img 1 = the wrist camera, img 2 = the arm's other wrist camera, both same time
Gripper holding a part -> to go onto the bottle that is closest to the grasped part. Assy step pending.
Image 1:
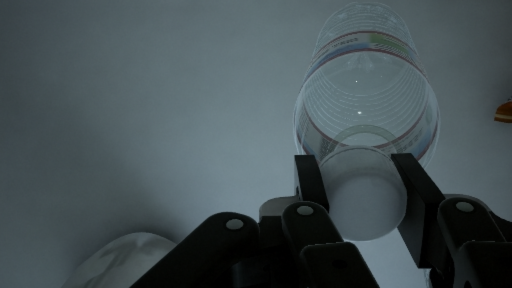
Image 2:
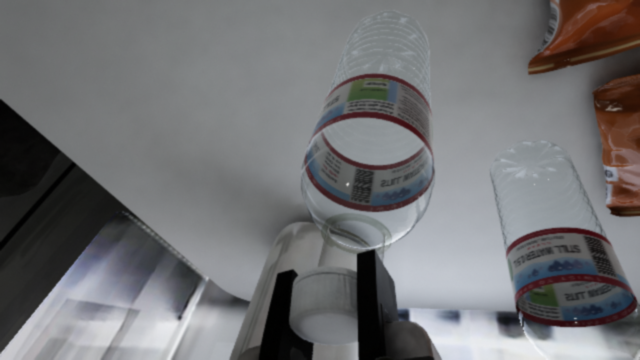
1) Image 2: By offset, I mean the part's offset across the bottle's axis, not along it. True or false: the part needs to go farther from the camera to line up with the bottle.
True
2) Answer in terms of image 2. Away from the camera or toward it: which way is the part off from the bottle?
toward
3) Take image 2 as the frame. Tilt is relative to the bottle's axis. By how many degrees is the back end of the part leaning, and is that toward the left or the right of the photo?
8.5°, toward the right.
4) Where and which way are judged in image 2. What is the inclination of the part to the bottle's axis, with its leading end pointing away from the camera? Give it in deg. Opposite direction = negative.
5.6
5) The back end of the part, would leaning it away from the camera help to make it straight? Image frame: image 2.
Yes
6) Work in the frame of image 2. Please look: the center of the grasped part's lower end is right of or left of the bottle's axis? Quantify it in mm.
left, 5.5 mm
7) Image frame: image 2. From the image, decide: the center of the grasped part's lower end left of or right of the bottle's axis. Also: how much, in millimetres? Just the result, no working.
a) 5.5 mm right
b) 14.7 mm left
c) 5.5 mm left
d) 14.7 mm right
c
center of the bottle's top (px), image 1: (364,161)
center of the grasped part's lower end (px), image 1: (354,183)
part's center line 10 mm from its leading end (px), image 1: (360,198)
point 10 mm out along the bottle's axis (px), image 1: (365,174)
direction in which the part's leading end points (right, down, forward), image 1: [0.01, -0.42, 0.91]
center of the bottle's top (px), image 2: (355,238)
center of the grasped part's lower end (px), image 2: (331,288)
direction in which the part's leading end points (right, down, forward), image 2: [0.06, -0.66, 0.75]
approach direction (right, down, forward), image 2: [0.21, -0.71, 0.68]
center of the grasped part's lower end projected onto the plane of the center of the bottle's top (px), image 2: (342,233)
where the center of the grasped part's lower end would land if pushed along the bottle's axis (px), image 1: (355,150)
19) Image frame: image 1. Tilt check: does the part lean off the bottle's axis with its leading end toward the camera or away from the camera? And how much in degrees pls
away, 0.1°
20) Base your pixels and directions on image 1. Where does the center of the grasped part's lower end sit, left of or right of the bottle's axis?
left
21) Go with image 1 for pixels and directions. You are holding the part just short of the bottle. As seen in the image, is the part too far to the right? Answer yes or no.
No
